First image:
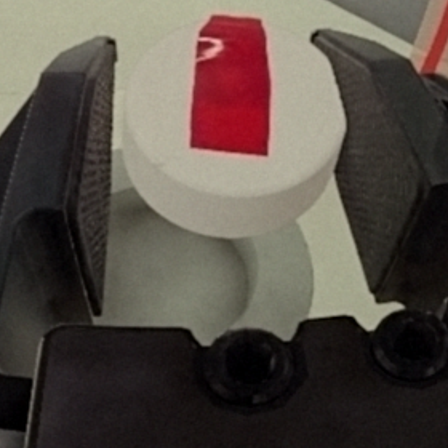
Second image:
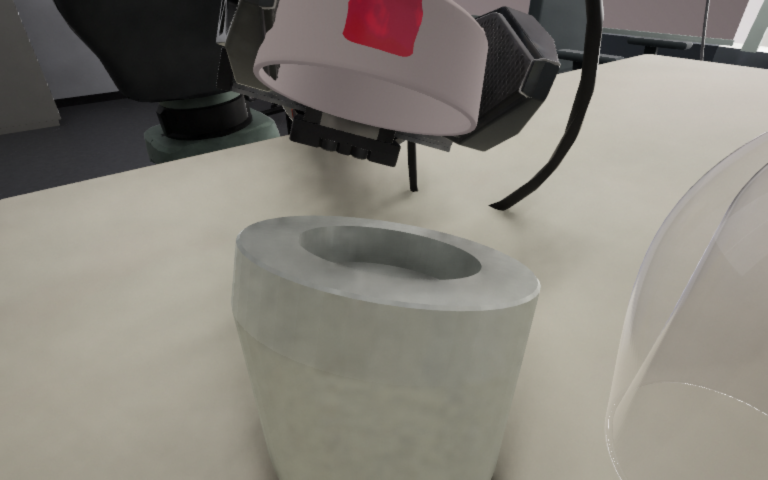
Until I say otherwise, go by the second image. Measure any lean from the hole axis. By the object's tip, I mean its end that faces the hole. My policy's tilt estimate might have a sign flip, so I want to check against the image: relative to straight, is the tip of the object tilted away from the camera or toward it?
The tip is tilted toward the camera.

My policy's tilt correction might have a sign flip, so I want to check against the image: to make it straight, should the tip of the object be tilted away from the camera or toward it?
The tip should be tilted away from the camera.

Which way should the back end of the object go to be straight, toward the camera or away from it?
Toward the camera, by 8°.

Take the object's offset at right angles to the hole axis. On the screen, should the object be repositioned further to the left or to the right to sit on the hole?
It should be repositioned further to the right.

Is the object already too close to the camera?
Yes

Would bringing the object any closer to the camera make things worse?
Yes

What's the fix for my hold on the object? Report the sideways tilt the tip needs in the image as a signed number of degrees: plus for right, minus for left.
4°

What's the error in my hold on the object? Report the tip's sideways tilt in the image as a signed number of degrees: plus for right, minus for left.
-4°
